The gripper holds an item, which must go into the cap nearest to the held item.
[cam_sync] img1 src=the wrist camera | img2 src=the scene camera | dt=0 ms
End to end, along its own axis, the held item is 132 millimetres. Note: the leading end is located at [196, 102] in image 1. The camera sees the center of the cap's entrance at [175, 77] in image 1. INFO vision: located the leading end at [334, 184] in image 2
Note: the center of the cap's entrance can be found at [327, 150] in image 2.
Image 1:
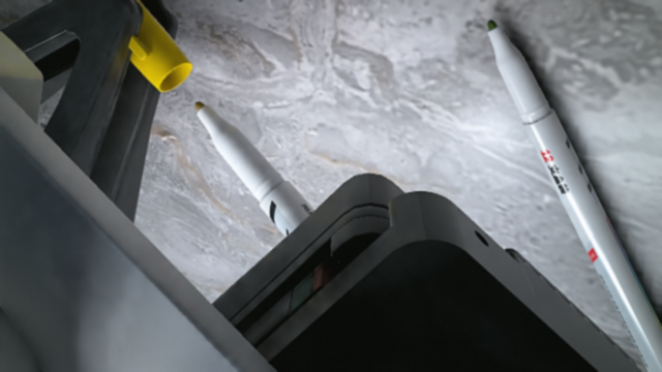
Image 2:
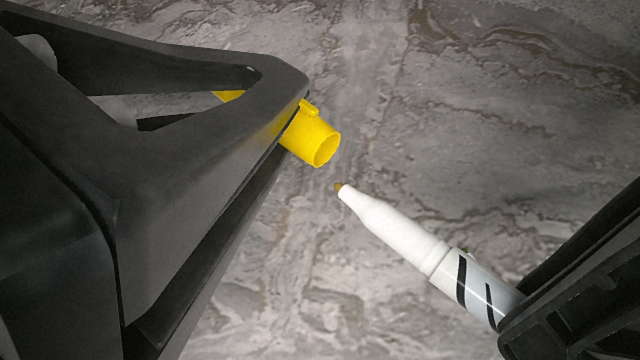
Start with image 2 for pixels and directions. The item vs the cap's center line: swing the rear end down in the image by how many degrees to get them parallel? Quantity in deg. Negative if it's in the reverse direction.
1

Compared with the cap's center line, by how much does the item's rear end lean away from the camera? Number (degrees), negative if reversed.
-1

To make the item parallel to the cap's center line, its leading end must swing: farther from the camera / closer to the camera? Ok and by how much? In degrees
1° closer

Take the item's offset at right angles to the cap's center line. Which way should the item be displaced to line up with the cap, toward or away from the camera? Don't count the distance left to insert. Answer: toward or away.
toward

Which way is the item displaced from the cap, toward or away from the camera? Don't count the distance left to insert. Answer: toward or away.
away
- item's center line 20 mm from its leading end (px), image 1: [243, 157]
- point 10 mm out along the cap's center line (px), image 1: [200, 105]
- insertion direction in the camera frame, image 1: [-0.66, -0.74, 0.16]
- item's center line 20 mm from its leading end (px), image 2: [397, 230]
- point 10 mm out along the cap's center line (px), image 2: [357, 172]
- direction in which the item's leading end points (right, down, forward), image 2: [-0.74, -0.55, 0.38]
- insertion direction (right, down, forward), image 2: [-0.74, -0.57, 0.36]
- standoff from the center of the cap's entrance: 6.4 mm
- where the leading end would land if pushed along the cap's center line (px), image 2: [315, 170]
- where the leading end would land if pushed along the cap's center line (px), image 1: [181, 84]
